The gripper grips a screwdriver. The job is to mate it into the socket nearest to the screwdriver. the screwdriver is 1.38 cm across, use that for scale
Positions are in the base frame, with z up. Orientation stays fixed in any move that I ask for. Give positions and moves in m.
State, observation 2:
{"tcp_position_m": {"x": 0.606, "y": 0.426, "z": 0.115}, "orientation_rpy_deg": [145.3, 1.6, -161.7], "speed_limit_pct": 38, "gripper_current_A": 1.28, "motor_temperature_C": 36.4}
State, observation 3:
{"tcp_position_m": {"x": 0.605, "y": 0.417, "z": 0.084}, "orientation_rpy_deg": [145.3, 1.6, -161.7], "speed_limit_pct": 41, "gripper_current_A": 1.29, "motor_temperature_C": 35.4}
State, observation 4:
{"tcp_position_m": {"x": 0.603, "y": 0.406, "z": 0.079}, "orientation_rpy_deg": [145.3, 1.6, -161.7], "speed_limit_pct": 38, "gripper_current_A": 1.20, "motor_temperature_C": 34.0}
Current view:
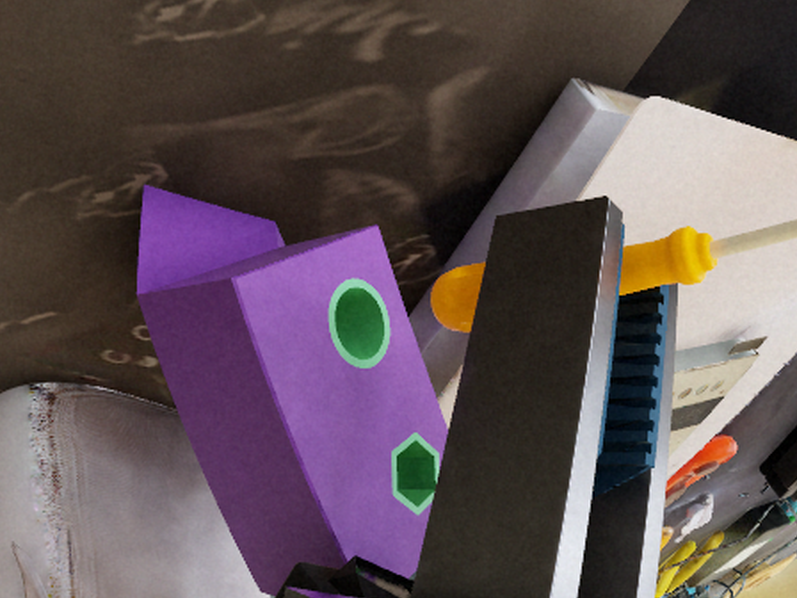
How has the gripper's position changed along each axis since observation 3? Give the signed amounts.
{"x": -0.002, "y": -0.011, "z": -0.005}
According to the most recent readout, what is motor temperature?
34.0 C
